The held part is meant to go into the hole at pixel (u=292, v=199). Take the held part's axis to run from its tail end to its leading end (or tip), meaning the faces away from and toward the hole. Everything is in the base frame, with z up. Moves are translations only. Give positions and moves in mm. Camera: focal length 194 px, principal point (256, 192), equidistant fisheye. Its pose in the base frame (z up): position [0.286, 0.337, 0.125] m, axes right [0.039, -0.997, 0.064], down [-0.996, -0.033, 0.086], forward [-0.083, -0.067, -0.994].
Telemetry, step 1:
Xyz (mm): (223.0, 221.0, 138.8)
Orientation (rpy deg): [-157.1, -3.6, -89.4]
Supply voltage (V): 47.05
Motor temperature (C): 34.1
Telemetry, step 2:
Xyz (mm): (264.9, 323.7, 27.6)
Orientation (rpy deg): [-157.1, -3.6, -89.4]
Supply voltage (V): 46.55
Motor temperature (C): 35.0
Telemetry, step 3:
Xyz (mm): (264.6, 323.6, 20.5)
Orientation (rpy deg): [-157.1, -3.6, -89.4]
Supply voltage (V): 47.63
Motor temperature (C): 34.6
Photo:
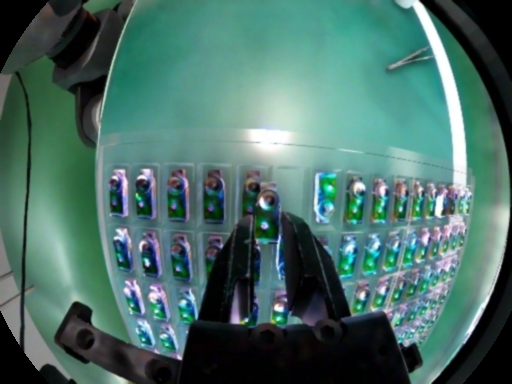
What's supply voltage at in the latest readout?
47.63 V

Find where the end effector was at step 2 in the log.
(264.9, 323.7, 27.6)

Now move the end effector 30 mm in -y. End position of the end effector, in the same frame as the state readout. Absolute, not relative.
(264.6, 293.6, 20.5)

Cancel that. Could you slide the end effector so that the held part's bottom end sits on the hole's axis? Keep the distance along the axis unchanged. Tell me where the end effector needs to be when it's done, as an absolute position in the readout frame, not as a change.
(270.9, 307.2, 20.5)
